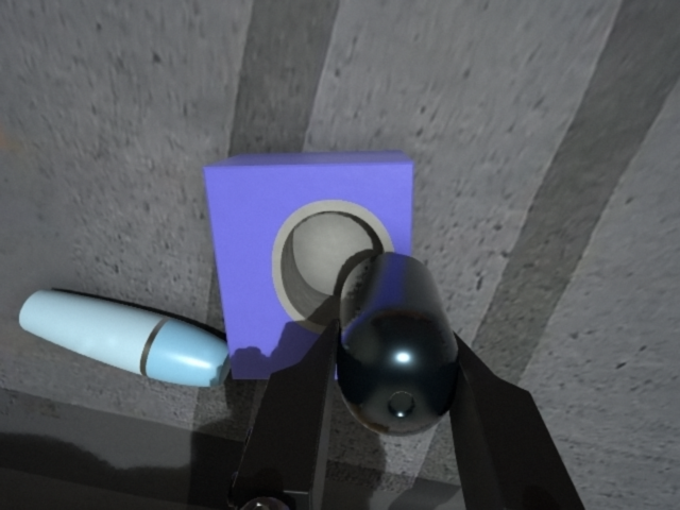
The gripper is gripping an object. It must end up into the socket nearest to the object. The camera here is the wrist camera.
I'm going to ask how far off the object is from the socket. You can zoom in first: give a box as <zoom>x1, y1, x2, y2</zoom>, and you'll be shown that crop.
<zoom>200, 160, 520, 480</zoom>
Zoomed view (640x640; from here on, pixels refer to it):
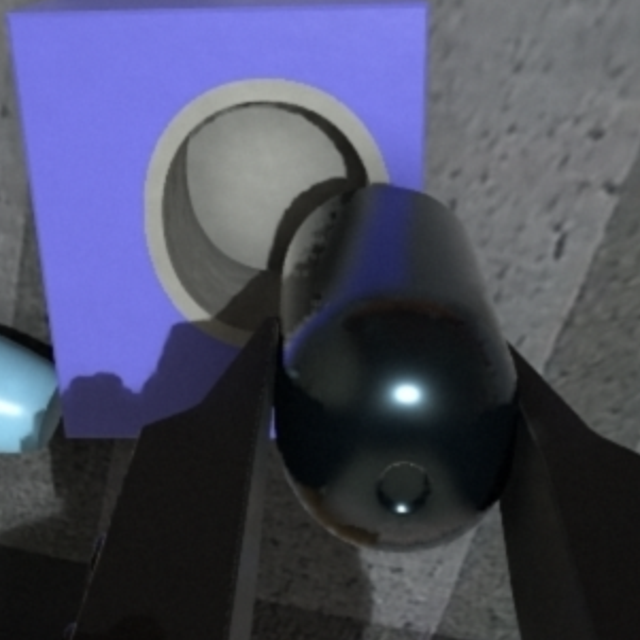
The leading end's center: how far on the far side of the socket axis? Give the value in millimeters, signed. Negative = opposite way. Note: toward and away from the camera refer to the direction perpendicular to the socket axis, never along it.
9.4
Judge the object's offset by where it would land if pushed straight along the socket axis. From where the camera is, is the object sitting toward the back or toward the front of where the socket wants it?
back
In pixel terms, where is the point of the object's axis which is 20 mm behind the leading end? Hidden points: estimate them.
[389, 369]
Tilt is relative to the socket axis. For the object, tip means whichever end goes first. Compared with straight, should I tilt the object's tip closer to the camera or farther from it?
Farther from the camera.
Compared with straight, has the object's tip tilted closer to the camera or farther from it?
Closer to the camera.
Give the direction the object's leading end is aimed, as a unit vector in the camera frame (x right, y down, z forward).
[0.05, -0.41, 0.91]
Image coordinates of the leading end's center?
[380, 292]
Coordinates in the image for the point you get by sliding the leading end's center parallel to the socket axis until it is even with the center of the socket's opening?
[377, 275]
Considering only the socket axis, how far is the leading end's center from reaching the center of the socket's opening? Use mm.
6.1 mm
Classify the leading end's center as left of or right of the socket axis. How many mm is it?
right, 18.0 mm
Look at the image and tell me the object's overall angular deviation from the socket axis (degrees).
5°
